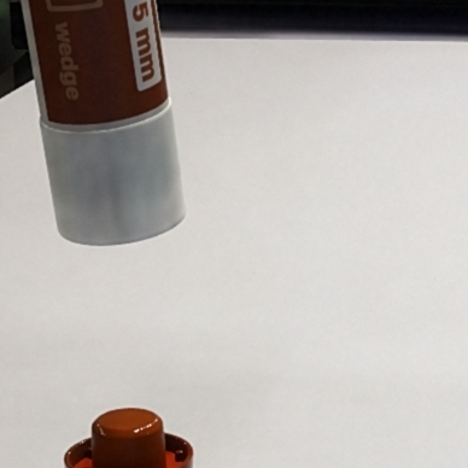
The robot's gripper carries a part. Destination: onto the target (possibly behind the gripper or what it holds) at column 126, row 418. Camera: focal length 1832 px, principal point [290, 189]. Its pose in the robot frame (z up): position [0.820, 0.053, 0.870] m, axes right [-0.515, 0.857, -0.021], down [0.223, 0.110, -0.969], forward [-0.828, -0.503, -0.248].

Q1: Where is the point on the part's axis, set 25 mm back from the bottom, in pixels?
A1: [95, 49]
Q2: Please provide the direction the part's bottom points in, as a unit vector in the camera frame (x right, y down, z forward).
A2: [0.11, 0.93, 0.36]
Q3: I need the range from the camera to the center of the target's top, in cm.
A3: 26.9 cm
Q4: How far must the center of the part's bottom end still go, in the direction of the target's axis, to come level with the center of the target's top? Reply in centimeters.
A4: 3.1 cm
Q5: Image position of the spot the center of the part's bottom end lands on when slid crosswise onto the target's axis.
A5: [117, 214]
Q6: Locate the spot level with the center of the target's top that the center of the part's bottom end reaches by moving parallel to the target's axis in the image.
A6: [131, 427]
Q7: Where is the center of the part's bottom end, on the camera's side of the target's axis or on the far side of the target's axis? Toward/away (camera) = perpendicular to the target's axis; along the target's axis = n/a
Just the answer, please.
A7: Camera's side
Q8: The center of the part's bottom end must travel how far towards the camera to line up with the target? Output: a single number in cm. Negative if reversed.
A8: -0.4
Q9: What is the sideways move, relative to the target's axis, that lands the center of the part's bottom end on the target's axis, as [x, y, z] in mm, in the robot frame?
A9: [-2.6, -2.7, 0.0]
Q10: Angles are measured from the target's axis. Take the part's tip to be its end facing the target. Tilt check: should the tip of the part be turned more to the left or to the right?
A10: left
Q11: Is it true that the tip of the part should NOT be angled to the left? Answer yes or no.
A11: no
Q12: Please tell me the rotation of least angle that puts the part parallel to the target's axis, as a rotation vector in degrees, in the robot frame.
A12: [-1, -9, 0]
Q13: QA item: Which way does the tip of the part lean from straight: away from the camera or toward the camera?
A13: The tip leans 6° away from the camera.
